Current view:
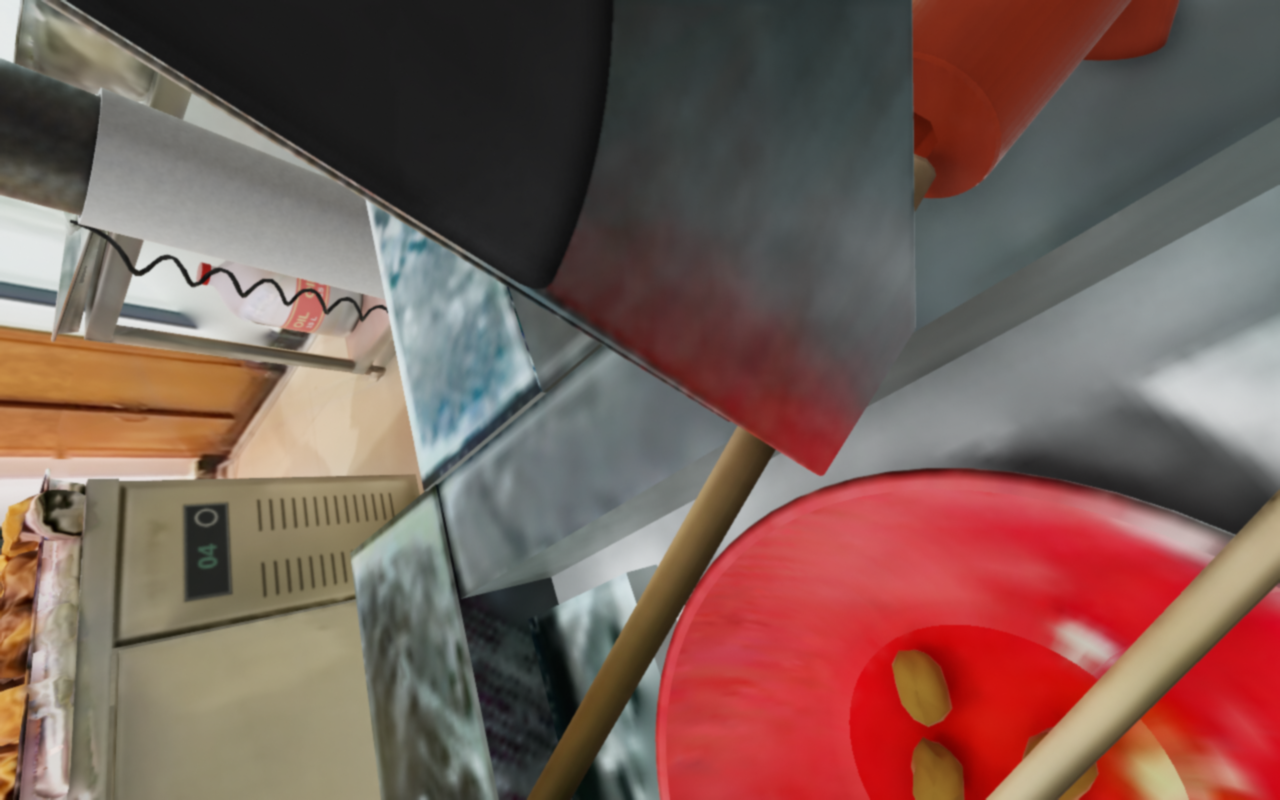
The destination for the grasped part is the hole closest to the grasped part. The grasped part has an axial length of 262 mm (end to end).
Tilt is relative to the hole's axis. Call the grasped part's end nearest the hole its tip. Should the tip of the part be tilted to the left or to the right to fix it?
The tip should be tilted to the right.
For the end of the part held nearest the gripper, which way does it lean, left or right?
right
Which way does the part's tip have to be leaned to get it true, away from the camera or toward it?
Away
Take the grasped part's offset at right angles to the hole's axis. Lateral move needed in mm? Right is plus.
-2.9 mm
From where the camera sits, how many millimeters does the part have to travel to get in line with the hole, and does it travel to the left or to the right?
2.9 mm, to the left
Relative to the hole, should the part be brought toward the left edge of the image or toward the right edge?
It should be brought toward the left edge.
